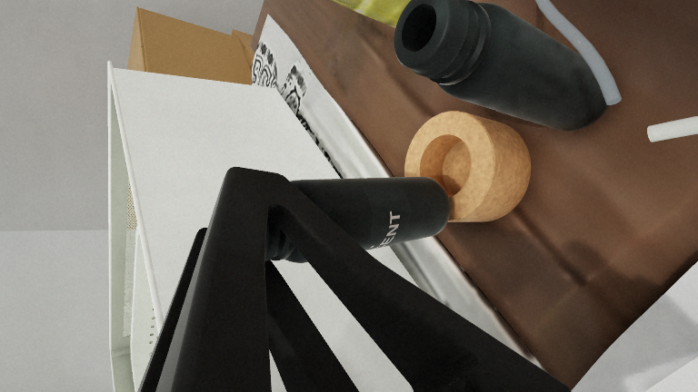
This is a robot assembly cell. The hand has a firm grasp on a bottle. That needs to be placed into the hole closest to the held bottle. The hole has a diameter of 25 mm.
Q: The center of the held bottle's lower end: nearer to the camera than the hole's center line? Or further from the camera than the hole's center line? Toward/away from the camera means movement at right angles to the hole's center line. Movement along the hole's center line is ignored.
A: Further
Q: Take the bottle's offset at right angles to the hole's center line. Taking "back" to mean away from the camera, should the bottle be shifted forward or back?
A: forward
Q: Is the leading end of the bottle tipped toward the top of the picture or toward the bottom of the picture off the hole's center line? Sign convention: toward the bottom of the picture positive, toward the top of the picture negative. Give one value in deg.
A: -5
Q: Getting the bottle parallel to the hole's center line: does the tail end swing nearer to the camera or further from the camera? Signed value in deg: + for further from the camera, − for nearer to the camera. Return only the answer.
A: 6
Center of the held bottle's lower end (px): (426, 206)
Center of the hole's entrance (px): (443, 166)
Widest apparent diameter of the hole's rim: 64 px
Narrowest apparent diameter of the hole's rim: 50 px
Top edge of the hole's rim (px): (446, 134)
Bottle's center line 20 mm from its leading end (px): (392, 210)
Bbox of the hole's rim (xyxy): [419, 134, 470, 198]
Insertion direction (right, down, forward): [0.80, 0.04, 0.60]
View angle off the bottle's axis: 36°
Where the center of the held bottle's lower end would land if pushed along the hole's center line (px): (434, 206)
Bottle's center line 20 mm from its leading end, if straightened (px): (388, 205)
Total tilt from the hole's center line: 8°
